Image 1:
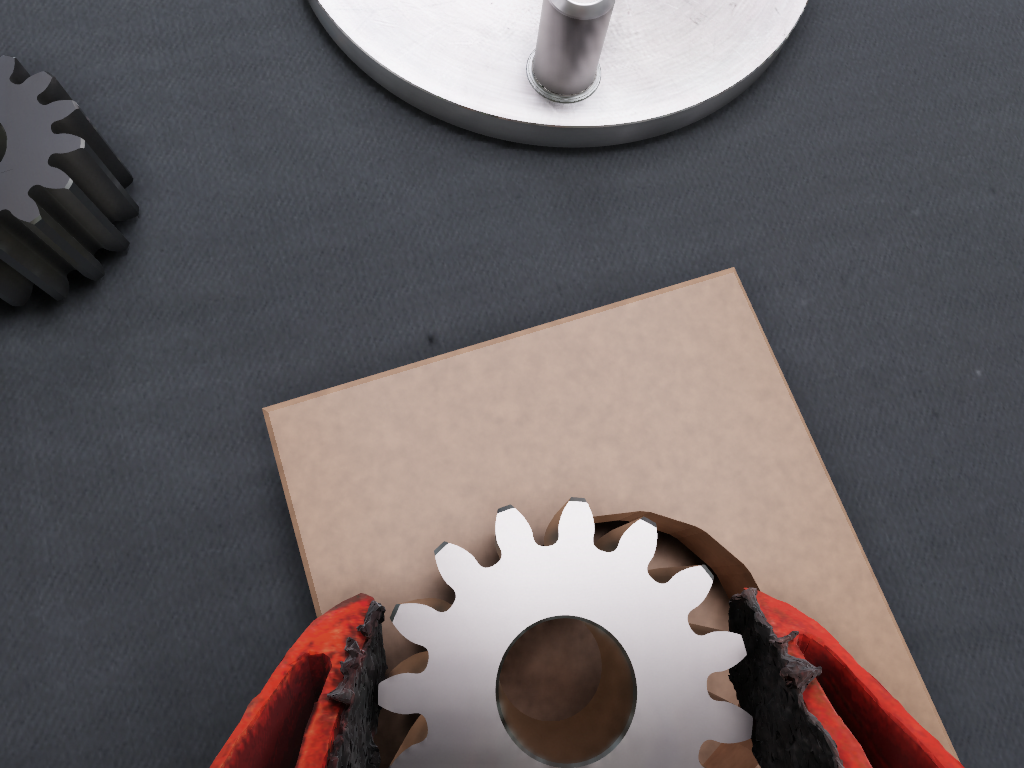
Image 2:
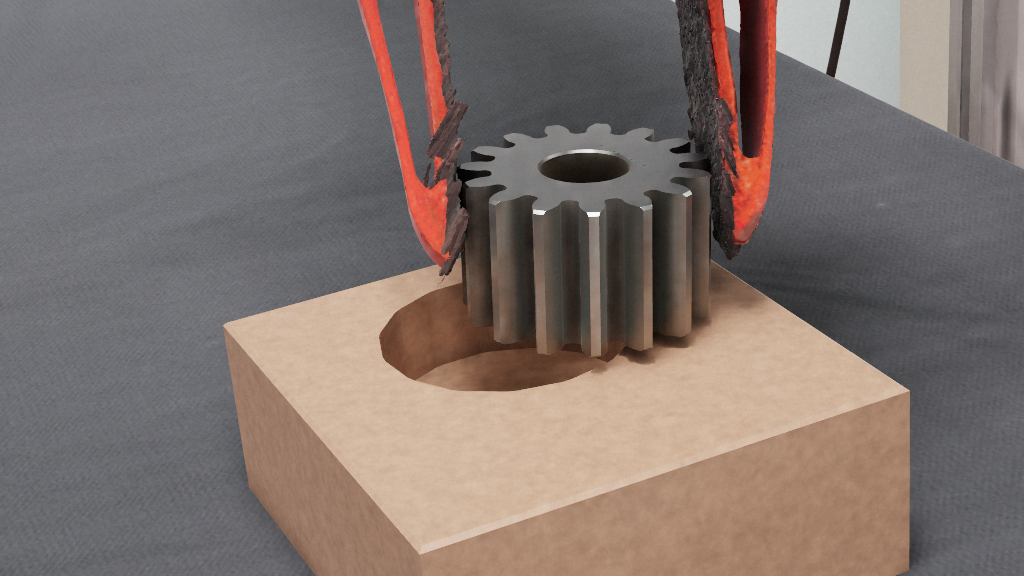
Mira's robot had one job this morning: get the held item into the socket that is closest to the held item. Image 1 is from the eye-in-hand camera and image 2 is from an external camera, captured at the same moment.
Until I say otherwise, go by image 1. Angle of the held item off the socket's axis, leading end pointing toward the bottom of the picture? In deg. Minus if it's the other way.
-1
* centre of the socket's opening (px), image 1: [640, 660]
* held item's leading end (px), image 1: [549, 664]
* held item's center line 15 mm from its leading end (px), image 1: [558, 677]
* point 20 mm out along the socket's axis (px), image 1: [680, 674]
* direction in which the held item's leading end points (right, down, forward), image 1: [-0.02, 0.26, 0.96]
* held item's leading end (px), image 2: [587, 303]
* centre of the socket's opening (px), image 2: [507, 329]
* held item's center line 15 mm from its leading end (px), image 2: [585, 222]
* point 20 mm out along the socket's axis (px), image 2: [497, 223]
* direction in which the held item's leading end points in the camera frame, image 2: [0.03, 0.91, 0.41]
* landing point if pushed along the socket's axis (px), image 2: [588, 318]
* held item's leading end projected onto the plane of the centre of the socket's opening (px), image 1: [546, 662]
